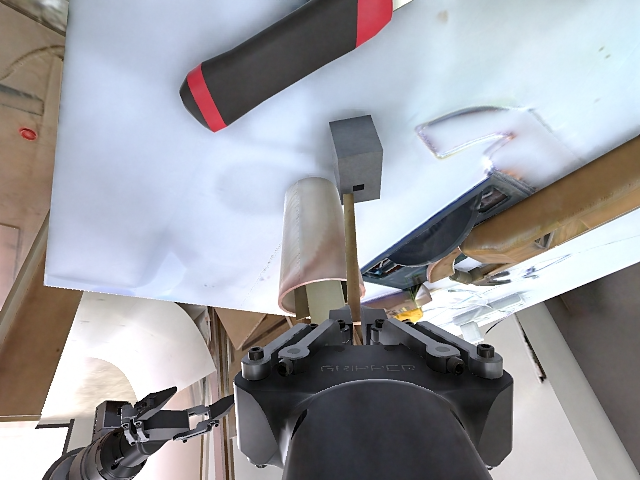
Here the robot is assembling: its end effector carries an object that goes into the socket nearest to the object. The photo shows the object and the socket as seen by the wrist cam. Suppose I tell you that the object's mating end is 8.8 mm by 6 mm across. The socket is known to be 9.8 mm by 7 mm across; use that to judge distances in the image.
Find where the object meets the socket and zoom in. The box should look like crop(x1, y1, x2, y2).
crop(290, 140, 390, 240)
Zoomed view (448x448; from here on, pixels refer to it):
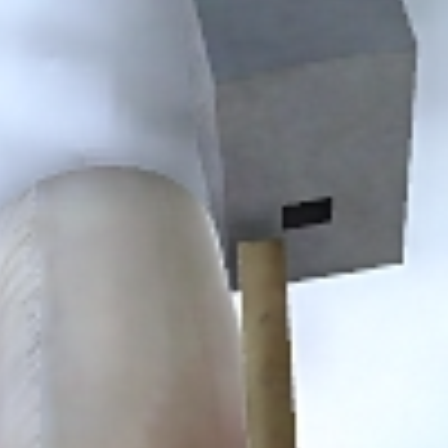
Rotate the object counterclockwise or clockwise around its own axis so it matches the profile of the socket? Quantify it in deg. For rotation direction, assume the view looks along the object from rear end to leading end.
Unclear from this view: somewhere between 3 degrees clockwise and 31 degrees counterclockwise. I'd look again from closer, or from another side.
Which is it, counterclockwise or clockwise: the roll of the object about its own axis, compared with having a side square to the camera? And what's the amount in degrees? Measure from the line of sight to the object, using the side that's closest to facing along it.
Unclear from this view: probably between 8 degrees clockwise and 27 degrees counterclockwise. I'd look again from closer, or from another side.
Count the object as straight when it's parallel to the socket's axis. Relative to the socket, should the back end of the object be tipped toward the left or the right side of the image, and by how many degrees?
Toward the right side, 8 degrees
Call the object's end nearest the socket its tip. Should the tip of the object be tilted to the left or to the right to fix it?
The tip should be tilted to the left.
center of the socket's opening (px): (307, 214)
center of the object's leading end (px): (261, 250)
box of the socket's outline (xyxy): [281, 196, 332, 230]
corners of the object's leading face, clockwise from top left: (237, 241), (283, 238), (284, 259), (239, 262)
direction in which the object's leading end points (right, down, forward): [0.00, -0.84, 0.55]
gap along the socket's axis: 5.1 mm
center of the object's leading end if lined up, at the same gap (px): (312, 233)
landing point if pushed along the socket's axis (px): (256, 230)
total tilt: 8 degrees
